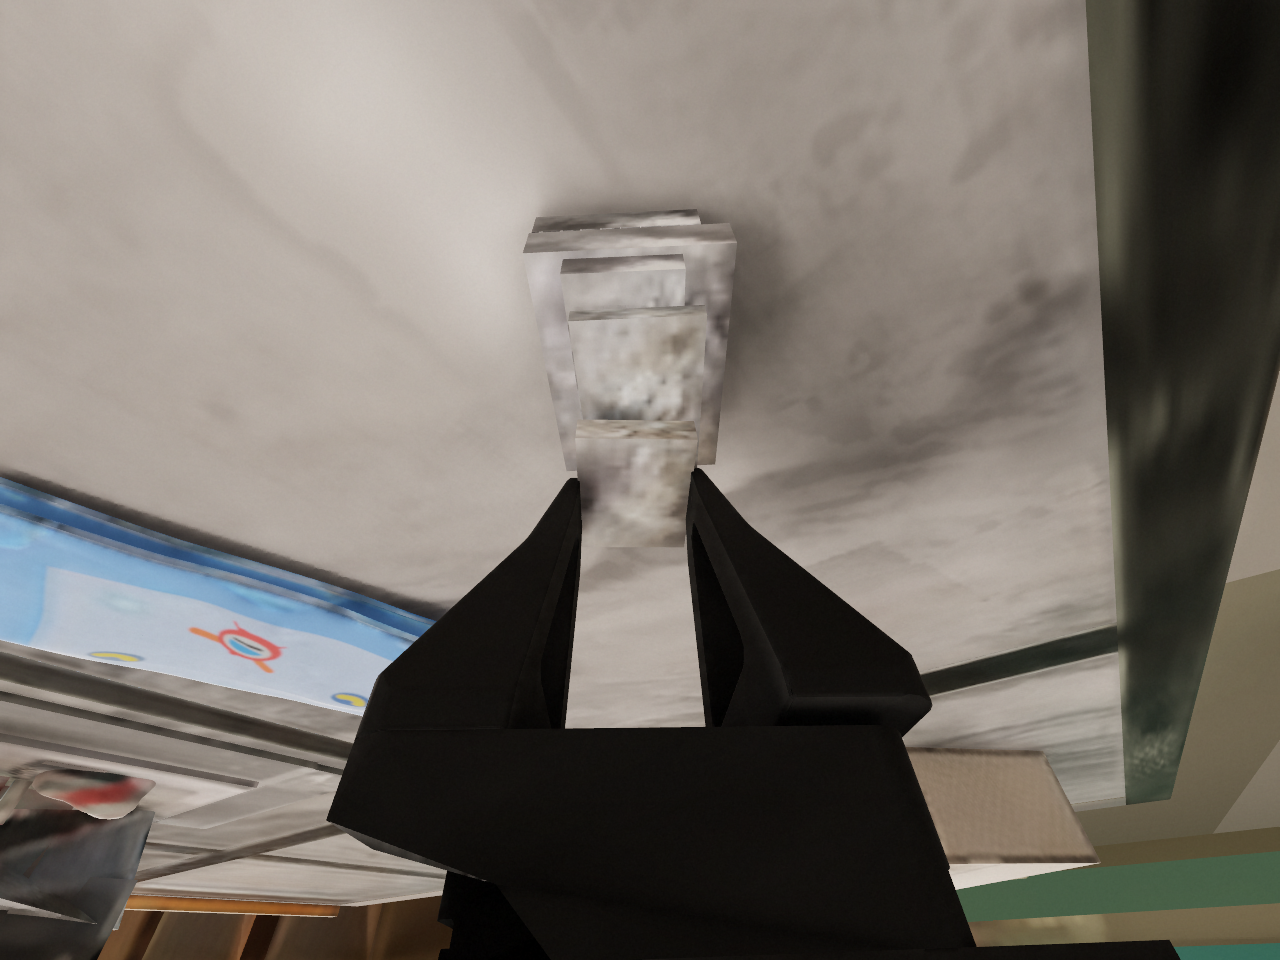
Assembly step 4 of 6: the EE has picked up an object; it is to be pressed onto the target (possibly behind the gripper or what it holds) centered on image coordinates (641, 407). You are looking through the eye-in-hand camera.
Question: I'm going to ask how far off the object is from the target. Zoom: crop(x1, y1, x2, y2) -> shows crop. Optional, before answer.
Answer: crop(420, 210, 780, 570)
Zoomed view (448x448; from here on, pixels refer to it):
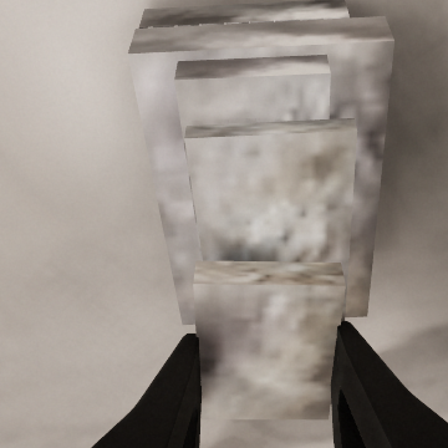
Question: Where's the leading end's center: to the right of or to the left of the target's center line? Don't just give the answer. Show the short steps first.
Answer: Leading end at (266, 333), target at (275, 245)
Gap along the axis ≈ 9.5 mm
Pushed straight on, it lands at (265, 304)
Its miss has a component of 11.9 px left
Scale that way ≈ 4.43 px/mm
Offset = 11.9 / 4.43 = 2.7 mm
Answer: left
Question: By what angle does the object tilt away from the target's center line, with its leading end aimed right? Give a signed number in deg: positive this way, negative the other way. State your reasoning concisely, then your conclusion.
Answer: Leading end at (266, 333)
10 mm back along its center line: (267, 362)
If it were straight, that would be at (267, 367)
The difference has a component of 0.2 px right
At about 4.67 px/mm, that's 0.2 / 4.67 = 0.0 mm
Its tail end leans asin(0.0 / 10) = 0° that way
Answer: 0
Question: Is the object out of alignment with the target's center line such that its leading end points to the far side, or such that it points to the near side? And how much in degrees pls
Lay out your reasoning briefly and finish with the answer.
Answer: If it were straight, the object would be seen about 46° from end-on
It's seen about 39° from end-on
Its tail end leans 46 - 39 = 7° to the near side, so its leading end points to the far side
Answer: far side, 7 degrees
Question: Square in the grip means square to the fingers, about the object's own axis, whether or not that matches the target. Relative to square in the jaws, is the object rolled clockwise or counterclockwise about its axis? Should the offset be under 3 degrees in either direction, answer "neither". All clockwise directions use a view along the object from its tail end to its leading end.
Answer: neither
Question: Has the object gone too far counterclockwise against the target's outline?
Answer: No
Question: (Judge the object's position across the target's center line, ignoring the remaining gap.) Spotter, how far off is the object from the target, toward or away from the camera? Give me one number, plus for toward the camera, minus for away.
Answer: -17.5 mm
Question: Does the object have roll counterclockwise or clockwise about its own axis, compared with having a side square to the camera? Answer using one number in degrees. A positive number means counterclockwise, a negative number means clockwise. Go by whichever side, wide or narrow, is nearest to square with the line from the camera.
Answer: -3
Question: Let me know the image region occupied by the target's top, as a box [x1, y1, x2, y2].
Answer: [183, 129, 358, 332]
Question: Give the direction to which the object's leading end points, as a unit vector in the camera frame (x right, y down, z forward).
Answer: [-0.03, -0.63, 0.78]
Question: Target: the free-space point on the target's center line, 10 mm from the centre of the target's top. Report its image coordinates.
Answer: (276, 276)
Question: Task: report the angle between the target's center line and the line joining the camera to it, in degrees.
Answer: 38 degrees
